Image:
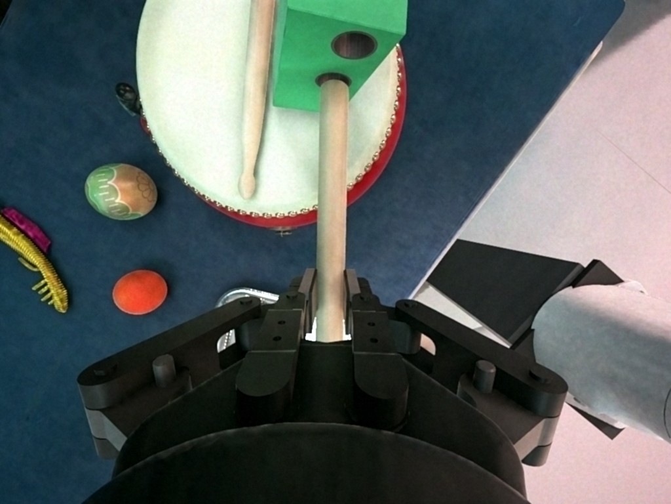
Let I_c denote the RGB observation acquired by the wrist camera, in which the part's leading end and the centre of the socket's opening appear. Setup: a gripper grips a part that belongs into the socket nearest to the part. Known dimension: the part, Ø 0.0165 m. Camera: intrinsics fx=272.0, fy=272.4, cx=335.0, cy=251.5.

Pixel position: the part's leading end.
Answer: (334, 85)
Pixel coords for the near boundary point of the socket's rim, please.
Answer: (333, 73)
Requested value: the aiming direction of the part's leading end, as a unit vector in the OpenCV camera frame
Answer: [0.02, -1.00, -0.03]
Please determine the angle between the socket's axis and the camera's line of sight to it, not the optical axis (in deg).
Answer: 66 deg
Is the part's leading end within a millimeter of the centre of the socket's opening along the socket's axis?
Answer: No
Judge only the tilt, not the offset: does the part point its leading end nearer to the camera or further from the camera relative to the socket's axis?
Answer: Further
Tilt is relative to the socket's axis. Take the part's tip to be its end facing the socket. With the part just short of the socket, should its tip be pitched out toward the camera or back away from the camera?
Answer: Out toward the camera
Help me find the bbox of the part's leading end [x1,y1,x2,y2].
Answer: [321, 77, 347, 92]
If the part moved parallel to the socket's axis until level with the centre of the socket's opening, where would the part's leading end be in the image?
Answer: (334, 75)
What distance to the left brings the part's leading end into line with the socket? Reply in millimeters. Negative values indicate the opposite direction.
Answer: 0.7
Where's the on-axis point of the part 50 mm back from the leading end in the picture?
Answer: (332, 173)
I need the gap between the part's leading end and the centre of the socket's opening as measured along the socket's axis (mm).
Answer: 5.2 mm
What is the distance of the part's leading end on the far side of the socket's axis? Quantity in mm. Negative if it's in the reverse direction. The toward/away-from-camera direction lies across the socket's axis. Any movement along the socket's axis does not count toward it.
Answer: -7.7
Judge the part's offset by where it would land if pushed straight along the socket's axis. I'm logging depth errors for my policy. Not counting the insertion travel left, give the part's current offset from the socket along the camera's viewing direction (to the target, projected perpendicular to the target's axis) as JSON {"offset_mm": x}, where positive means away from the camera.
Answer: {"offset_mm": -7.7}
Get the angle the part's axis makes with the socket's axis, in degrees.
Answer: 6 deg
